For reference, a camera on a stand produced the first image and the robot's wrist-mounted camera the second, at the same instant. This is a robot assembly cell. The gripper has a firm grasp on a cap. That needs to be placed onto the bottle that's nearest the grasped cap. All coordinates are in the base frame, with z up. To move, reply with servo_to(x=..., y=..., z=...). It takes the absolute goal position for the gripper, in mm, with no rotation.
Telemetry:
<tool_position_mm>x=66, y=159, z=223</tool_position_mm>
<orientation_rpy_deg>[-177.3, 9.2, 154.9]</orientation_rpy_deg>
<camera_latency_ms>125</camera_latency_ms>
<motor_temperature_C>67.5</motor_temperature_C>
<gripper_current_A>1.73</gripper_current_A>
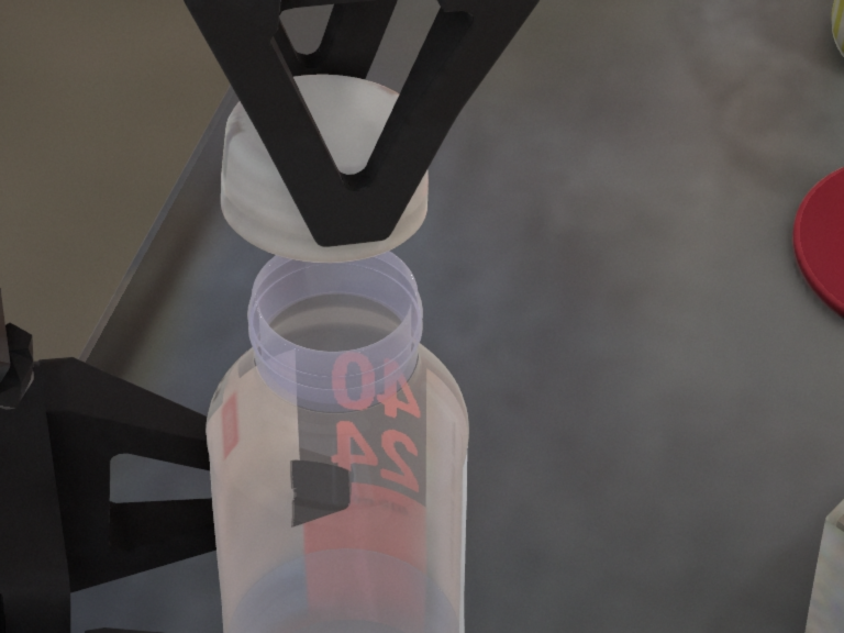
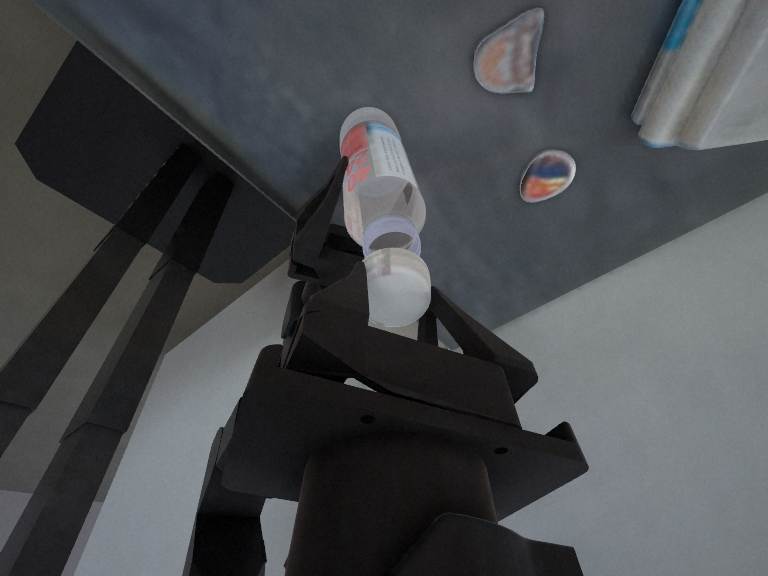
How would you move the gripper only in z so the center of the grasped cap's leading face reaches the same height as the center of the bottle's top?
servo_to(x=66, y=159, z=201)
